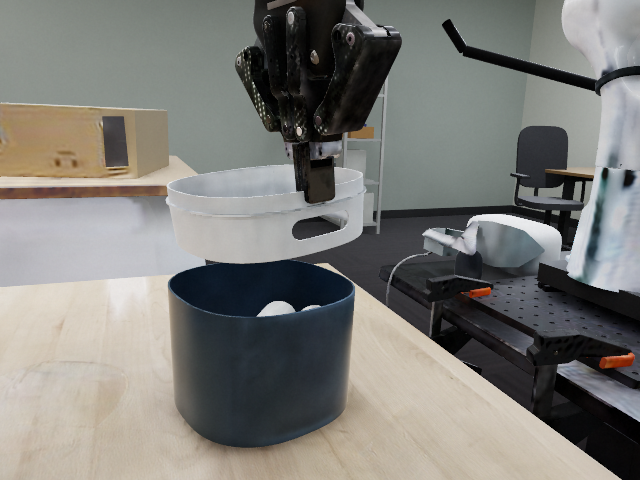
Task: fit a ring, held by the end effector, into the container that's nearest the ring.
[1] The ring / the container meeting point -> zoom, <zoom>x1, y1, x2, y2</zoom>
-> <zoom>40, 100, 420, 480</zoom>
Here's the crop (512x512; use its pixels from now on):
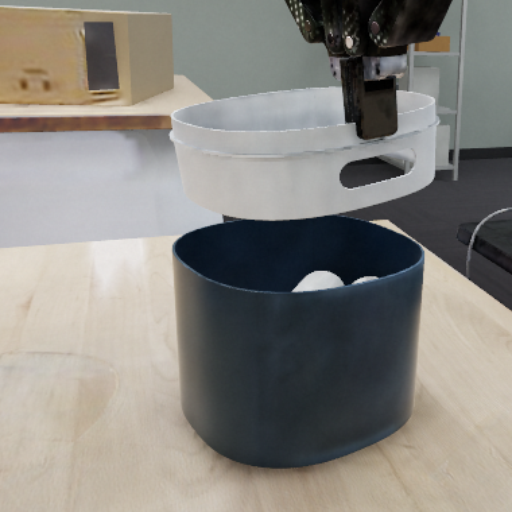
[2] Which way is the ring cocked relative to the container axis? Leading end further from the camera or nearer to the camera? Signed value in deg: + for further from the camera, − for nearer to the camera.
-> +3
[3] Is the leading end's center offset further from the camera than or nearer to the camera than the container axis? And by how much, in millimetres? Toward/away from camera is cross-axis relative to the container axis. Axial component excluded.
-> Unclear from this view: somewhere between 12.0 mm nearer and 1.0 mm nearer. I'd look again from closer, or from another side.
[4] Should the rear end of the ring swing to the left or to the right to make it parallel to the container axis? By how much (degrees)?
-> 5° right
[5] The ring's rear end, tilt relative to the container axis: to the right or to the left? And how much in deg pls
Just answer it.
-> 5° left
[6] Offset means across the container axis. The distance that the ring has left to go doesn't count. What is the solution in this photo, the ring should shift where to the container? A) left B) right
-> A
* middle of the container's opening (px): [299, 247]
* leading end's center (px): [309, 179]
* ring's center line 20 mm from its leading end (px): [306, 144]
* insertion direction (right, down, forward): [-0.03, 0.97, 0.23]
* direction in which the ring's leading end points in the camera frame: [0.05, 0.96, 0.28]
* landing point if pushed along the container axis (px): [308, 251]
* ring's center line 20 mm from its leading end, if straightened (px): [309, 143]
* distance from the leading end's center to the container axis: 9.4 mm
